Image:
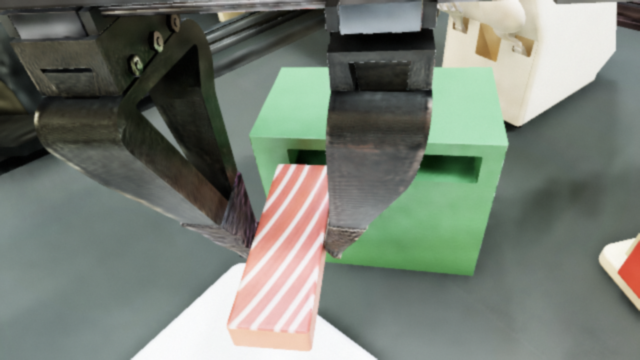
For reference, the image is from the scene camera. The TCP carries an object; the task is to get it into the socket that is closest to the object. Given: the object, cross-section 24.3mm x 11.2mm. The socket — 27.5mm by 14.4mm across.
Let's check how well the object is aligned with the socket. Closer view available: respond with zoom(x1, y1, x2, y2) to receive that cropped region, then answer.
zoom(140, 60, 440, 360)
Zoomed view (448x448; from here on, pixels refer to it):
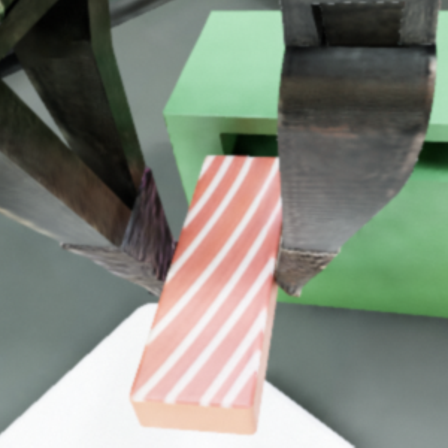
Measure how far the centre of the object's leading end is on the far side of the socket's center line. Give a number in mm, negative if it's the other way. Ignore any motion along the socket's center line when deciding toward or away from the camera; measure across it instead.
4.5
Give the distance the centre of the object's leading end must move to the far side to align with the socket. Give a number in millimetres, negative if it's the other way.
-4.5
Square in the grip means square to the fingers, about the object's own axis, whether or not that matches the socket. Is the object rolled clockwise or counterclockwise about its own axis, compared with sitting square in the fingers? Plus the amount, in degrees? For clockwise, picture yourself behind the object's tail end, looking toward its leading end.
1 deg clockwise
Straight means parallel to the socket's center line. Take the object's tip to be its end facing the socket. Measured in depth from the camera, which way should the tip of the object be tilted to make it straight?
Toward the camera
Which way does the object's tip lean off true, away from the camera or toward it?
Away
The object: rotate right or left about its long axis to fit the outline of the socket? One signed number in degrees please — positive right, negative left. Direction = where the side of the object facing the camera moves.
-2
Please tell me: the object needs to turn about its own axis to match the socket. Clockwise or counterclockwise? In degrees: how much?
2 deg counterclockwise
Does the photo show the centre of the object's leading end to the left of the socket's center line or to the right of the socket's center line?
left
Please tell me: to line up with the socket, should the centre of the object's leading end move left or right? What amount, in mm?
4.2 mm right
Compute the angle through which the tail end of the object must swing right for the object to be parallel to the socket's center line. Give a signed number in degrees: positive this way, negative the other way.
-3
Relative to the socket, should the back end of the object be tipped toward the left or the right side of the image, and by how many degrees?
Toward the left side, 3 degrees
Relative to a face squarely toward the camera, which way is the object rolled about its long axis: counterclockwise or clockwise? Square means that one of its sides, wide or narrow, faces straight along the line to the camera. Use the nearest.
counterclockwise
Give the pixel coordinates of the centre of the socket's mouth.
[269, 154]
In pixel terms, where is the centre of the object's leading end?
[249, 170]
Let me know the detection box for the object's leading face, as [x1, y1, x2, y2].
[205, 153, 293, 186]
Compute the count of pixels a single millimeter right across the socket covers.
3.5
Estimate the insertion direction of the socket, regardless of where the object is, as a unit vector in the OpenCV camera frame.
[0.18, -0.69, 0.70]
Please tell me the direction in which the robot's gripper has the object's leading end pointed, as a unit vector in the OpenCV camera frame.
[0.12, -0.66, 0.75]
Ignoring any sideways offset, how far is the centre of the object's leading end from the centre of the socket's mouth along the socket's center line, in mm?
3.9 mm
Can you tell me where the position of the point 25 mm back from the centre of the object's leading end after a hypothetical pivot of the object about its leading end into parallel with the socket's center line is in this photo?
[230, 237]
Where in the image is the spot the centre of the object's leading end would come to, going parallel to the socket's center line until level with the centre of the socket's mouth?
[252, 161]
